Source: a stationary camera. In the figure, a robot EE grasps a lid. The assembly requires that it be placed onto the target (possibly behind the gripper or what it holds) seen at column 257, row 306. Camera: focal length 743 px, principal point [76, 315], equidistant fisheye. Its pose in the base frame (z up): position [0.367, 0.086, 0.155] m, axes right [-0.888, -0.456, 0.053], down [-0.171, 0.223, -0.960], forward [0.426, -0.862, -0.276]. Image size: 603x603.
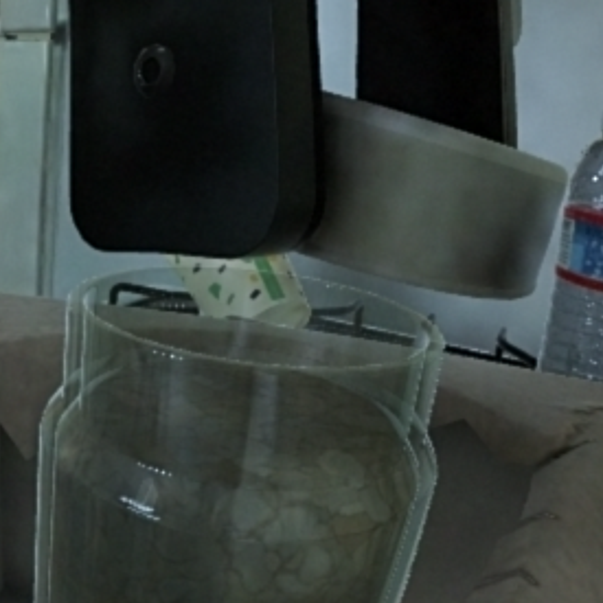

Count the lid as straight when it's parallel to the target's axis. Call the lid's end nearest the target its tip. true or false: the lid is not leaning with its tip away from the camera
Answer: false

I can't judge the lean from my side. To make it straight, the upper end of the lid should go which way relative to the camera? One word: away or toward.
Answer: away

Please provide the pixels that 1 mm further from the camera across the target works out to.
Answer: 2.4

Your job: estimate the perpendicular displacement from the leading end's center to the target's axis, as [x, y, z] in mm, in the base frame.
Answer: [6.1, 7.4, 0.0]

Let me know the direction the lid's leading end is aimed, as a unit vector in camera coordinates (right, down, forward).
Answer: [-0.18, 0.91, 0.36]

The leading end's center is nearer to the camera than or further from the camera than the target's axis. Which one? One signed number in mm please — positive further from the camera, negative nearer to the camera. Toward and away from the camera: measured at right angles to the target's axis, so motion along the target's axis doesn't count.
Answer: +6.3

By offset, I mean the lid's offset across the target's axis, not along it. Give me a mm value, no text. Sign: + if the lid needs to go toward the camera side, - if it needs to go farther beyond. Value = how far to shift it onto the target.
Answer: 6.3

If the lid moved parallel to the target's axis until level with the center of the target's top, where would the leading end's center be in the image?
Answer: [326, 301]

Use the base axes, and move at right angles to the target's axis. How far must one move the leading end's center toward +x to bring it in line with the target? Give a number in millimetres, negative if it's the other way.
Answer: +6.1

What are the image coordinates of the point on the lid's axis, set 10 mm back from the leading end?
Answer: [360, 129]

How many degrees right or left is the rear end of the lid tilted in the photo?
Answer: 9° right.

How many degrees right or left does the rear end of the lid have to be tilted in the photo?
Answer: 9° left.

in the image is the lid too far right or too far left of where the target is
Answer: too far right

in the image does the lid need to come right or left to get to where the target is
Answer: left

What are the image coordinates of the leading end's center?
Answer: [337, 219]

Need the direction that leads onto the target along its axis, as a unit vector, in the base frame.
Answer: [0.00, 0.00, -1.00]

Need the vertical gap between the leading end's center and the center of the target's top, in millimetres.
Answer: 9.0 mm

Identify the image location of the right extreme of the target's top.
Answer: [444, 332]
